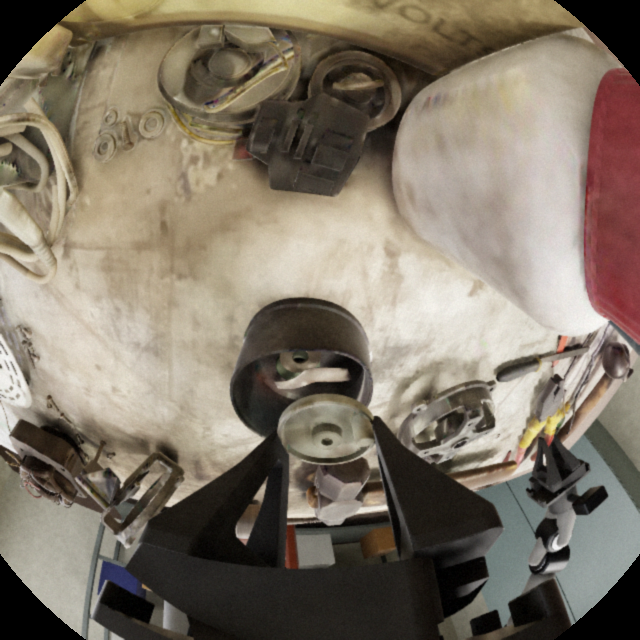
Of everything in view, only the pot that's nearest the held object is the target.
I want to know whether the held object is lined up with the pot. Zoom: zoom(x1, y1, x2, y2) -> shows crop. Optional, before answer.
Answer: zoom(110, 200, 440, 530)
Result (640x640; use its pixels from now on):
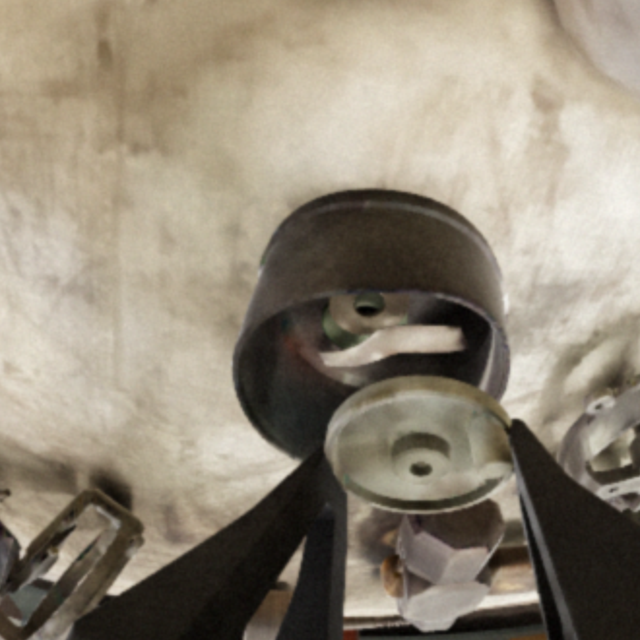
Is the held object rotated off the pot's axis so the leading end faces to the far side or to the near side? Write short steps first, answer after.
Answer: If it were straight, the held object would be seen about 53° from end-on
It's seen about 48° from end-on
Its rear end leans 53 - 48 = 5° to the near side, so its leading end points to the far side
Answer: Far side
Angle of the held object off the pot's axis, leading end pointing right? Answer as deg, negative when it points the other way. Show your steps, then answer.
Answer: Leading end at (420, 443)
10 mm back along its center line: (419, 476)
If it were straight, that would be at (427, 478)
The difference has a component of 7.7 px left
At about 4.56 px/mm, that's 7.7 / 4.56 = 1.7 mm
Its rear end leans asin(1.7 / 10) = 10° that way, so its leading end points right
Answer: 10
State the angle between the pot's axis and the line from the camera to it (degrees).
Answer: 47
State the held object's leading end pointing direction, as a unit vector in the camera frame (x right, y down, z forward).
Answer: [0.04, -0.43, 0.90]
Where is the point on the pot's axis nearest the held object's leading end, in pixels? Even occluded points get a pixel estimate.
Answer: (378, 449)
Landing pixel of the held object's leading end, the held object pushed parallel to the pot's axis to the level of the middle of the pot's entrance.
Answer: (410, 395)
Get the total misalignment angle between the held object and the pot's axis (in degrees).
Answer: 11
